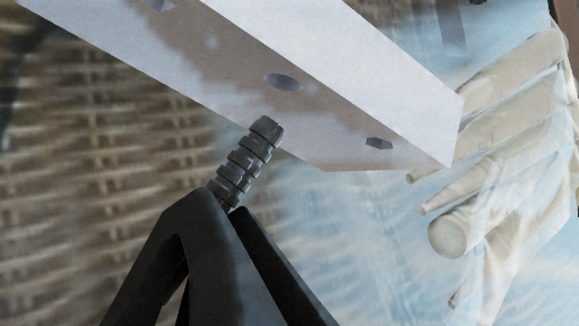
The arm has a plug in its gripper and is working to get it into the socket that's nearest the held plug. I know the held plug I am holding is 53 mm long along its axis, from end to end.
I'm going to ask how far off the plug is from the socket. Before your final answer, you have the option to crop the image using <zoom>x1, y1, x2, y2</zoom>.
<zoom>160, 20, 370, 230</zoom>
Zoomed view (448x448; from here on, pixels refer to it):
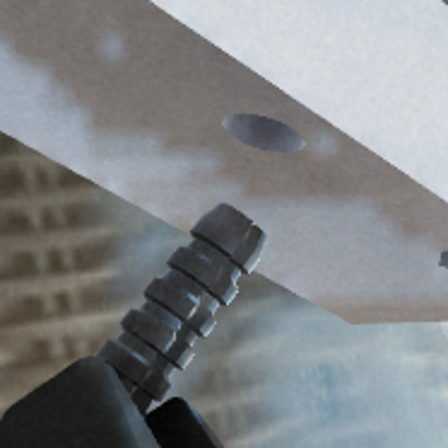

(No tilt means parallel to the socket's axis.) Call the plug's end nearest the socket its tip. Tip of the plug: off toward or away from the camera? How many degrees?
Toward, 8°

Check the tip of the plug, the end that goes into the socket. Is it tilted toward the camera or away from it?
Toward the camera

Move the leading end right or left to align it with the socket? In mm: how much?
Left, 0.6 mm

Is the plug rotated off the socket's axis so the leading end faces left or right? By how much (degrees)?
Right, 20 degrees

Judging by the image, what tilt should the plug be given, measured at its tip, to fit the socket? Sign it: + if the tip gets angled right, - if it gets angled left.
-20°

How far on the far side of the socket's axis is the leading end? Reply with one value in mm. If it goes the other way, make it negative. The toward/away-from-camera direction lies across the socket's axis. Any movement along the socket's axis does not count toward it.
2.9

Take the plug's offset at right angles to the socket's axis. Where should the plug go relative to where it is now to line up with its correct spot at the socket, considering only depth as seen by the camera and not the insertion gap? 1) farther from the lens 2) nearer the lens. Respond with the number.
2

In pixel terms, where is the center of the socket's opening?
(263, 133)

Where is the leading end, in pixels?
(244, 218)

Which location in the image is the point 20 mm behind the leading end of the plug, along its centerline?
(146, 353)

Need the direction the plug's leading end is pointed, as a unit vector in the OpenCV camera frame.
[0.58, -0.80, 0.14]

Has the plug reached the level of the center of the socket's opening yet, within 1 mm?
No

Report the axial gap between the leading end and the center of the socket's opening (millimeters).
9.9 mm

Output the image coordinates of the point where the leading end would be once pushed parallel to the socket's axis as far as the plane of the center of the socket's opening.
(265, 143)

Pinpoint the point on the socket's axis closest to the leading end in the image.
(242, 209)
